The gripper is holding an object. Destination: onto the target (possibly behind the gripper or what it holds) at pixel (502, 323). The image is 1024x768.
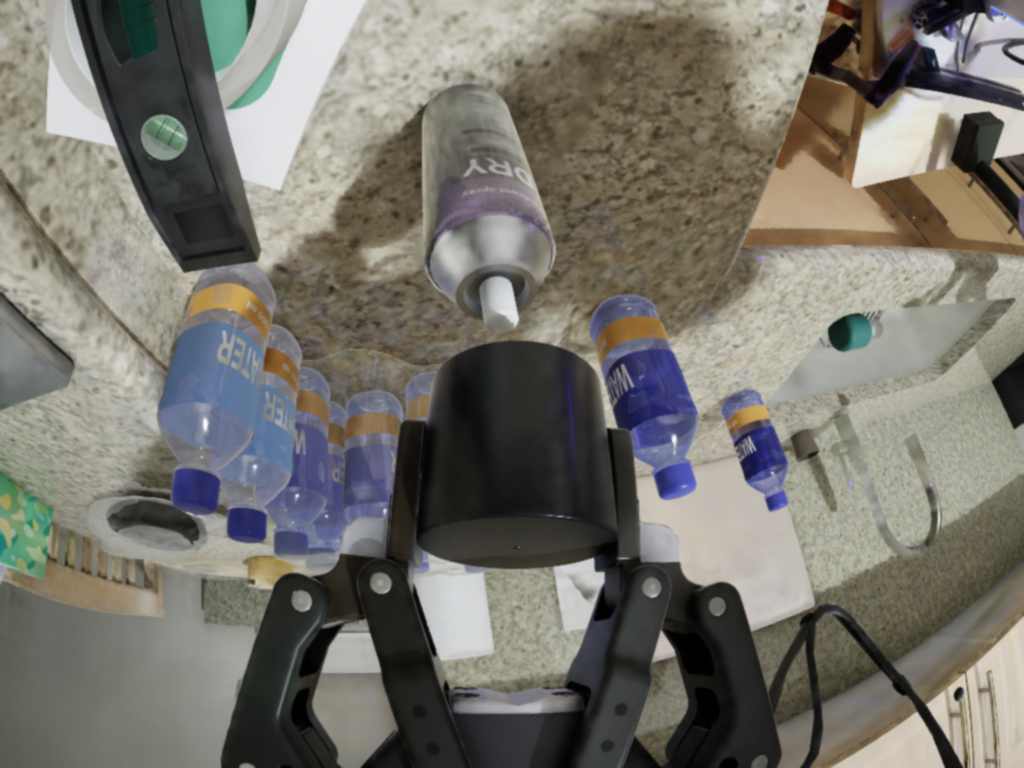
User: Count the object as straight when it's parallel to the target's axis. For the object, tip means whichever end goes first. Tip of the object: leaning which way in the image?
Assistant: Right

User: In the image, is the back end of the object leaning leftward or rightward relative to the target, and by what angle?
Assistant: Leftward, 8°

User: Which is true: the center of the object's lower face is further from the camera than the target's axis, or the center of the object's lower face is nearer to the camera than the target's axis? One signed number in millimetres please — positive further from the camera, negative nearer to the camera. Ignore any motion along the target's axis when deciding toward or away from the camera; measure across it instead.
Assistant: -2.5

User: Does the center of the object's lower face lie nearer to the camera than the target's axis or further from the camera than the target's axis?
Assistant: nearer

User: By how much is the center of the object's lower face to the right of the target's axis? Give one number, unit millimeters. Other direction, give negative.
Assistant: +0.4

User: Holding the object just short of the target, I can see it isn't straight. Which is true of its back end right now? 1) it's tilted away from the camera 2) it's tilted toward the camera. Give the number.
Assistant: 2

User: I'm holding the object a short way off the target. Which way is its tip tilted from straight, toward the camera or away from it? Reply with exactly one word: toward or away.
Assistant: away
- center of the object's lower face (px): [516, 395]
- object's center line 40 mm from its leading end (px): [517, 523]
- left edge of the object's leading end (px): [433, 400]
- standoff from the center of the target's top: 30.2 mm
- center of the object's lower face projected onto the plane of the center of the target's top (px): [502, 319]
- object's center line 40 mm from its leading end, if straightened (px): [539, 524]
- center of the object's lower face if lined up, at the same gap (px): [515, 400]
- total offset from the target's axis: 2.5 mm
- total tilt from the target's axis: 9°
